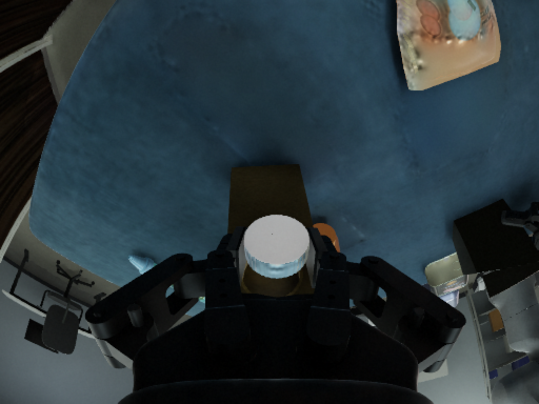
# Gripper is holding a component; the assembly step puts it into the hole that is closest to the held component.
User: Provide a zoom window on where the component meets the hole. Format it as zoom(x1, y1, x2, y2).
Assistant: zoom(230, 200, 360, 330)
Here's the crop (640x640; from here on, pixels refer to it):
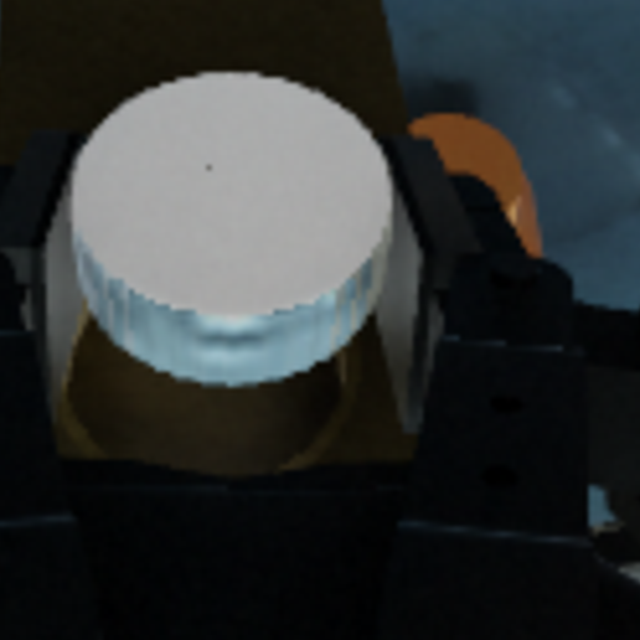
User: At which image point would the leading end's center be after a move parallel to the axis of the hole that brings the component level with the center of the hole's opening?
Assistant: (229,327)
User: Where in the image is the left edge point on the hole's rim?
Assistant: (62,352)
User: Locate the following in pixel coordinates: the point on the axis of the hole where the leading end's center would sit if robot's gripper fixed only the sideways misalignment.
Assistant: (202,283)
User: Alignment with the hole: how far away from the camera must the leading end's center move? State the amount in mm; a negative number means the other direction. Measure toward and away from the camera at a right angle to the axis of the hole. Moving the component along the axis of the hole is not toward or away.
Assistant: -4.2
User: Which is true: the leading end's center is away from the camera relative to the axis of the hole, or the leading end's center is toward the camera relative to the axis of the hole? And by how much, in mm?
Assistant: Away, 4.2 mm
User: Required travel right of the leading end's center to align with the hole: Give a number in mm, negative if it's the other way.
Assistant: -3.5
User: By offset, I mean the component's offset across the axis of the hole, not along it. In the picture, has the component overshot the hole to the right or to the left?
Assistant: It has overshot to the right.
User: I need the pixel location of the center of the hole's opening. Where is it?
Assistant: (203,354)
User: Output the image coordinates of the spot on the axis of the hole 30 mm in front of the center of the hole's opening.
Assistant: (202,247)
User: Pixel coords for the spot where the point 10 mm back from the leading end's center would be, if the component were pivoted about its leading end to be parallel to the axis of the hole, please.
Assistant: (231,212)
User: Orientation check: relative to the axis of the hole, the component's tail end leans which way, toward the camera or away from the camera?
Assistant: Away
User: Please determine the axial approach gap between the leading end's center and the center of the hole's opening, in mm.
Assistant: 21.2 mm
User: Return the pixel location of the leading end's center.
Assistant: (230,254)
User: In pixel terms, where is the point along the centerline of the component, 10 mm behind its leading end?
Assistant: (231,204)
